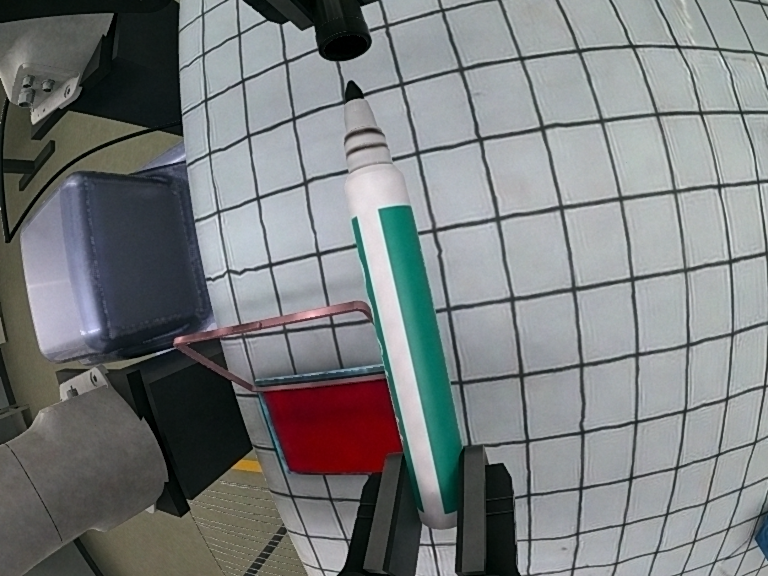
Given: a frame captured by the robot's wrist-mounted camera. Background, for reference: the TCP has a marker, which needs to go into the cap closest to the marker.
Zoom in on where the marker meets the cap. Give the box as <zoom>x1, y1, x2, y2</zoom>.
<zoom>290, 20, 450, 180</zoom>
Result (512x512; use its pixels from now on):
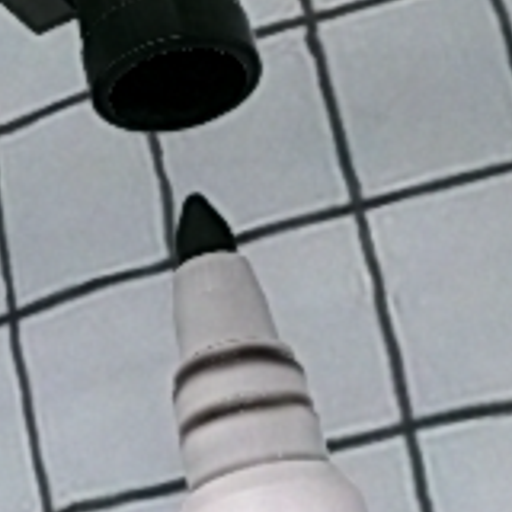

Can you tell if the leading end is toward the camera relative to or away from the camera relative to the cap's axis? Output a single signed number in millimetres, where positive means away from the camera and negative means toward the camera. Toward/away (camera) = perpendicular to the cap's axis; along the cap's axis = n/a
1.1

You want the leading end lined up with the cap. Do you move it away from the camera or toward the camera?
toward

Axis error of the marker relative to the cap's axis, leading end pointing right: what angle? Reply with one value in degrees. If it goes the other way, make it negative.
0

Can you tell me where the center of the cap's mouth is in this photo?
[178, 89]

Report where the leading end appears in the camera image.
[193, 196]

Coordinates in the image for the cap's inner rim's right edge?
[246, 73]

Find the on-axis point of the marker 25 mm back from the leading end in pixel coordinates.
[251, 442]

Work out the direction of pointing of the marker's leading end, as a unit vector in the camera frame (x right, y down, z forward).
[-0.22, -0.98, -0.02]

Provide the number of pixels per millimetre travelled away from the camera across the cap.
5.7

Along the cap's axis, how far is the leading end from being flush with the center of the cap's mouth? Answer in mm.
11.4 mm

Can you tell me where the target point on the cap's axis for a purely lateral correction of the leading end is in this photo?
[203, 188]

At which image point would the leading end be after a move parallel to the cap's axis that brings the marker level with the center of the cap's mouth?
[169, 98]

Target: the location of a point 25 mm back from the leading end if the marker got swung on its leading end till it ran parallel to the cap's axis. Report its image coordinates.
[254, 445]

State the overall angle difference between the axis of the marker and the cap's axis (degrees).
2°

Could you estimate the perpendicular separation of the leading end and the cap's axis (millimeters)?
1.5 mm
